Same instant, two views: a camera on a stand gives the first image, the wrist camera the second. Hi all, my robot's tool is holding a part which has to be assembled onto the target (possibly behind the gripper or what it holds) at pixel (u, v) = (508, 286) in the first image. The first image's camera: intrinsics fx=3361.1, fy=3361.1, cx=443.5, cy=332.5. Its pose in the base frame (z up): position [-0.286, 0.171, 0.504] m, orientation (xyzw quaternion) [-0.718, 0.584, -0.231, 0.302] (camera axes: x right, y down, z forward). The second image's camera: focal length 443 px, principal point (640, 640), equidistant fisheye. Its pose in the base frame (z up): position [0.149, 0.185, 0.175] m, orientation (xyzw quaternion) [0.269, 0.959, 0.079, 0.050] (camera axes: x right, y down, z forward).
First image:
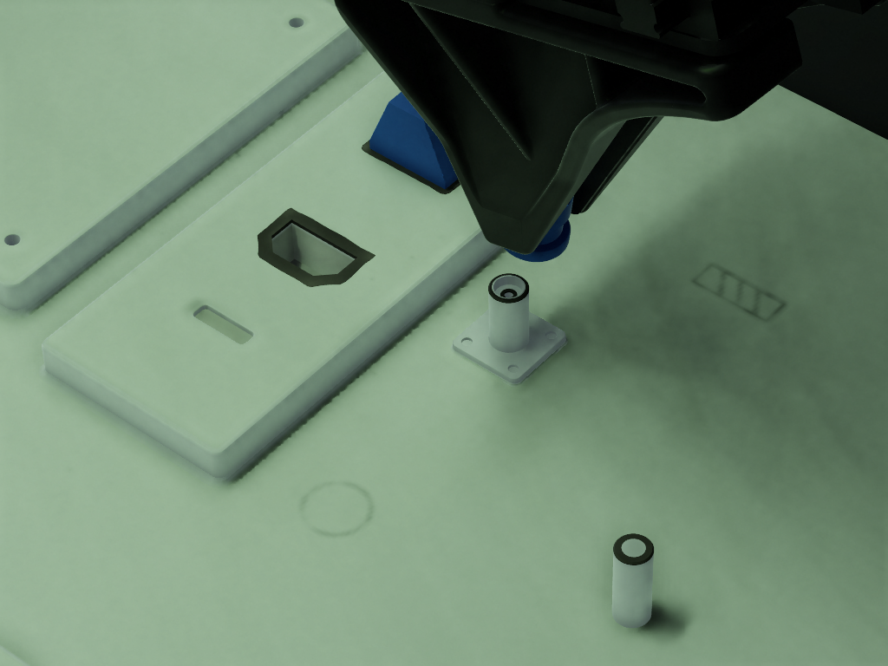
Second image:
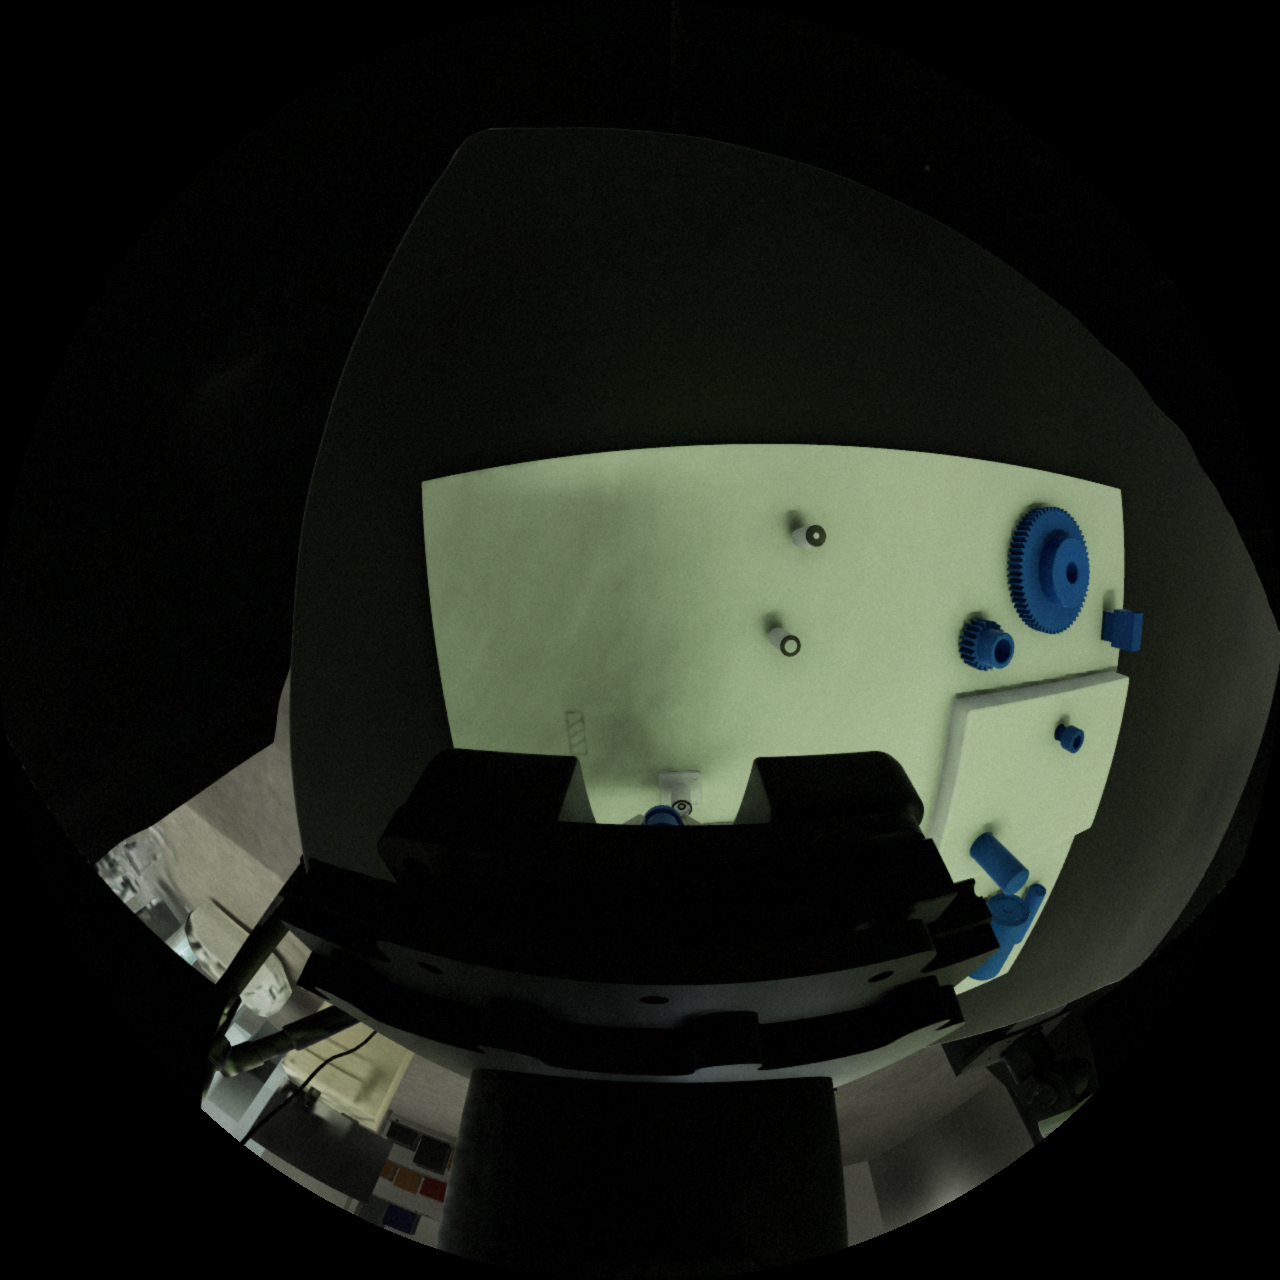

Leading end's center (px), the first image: (533, 235)
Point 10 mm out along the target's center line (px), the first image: (508, 251)
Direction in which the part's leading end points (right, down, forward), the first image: [-0.08, 0.62, 0.78]
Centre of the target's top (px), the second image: (681, 809)
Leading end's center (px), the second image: (662, 821)
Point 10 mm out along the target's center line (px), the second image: (682, 823)
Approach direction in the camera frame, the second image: [0.05, -0.18, 0.98]
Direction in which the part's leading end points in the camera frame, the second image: [0.05, -0.03, 1.00]
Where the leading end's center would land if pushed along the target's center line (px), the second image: (662, 809)
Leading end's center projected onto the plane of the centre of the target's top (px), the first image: (533, 266)
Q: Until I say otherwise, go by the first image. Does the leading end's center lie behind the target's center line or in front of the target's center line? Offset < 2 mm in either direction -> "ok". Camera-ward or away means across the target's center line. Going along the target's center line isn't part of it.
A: Behind
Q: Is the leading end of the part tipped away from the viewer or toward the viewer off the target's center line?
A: Away
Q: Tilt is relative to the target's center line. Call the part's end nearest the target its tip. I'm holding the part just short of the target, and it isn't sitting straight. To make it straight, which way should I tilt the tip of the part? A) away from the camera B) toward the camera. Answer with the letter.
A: B
